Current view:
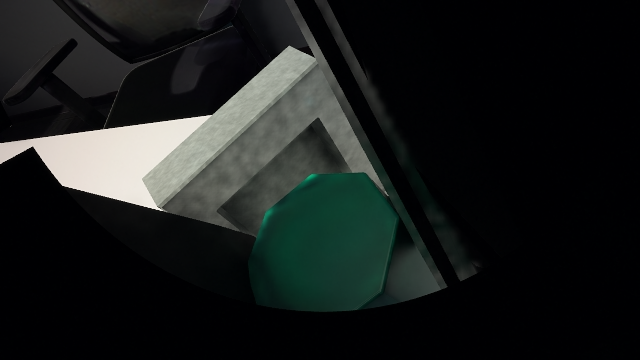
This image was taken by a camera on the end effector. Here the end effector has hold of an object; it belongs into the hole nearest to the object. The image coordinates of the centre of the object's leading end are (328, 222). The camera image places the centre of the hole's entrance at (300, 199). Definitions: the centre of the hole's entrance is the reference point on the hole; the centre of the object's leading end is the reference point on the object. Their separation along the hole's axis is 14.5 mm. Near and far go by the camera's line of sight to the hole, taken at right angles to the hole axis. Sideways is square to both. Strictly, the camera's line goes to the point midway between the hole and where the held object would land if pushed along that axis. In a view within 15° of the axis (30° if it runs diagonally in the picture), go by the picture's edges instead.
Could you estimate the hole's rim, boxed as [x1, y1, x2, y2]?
[215, 115, 364, 267]

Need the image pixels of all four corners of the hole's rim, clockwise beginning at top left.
(215, 211), (317, 115), (364, 191), (286, 267)

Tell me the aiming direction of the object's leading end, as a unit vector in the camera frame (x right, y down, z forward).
[-0.37, -0.62, 0.69]

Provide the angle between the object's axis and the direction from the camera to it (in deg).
52

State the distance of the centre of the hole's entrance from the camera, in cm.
12.3 cm

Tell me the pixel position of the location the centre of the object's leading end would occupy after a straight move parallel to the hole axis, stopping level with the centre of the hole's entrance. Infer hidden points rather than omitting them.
(301, 197)

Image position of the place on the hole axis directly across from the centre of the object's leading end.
(327, 225)

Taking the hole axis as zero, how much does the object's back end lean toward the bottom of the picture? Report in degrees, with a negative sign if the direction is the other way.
14

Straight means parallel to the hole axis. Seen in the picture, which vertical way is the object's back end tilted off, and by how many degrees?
Down, 14°

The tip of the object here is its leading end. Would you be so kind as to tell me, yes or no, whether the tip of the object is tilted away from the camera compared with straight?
Yes

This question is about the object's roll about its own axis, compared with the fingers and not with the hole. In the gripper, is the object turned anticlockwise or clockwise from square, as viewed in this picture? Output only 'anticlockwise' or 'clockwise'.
anticlockwise

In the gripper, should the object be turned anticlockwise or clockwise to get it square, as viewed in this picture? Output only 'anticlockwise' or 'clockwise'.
clockwise

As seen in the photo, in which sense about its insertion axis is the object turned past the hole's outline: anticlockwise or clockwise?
anticlockwise

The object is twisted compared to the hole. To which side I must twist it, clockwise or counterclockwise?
Clockwise

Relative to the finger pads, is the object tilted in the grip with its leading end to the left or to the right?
left

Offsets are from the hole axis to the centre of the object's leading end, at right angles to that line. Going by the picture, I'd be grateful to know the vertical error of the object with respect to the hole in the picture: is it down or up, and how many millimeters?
Up, 0.9 mm
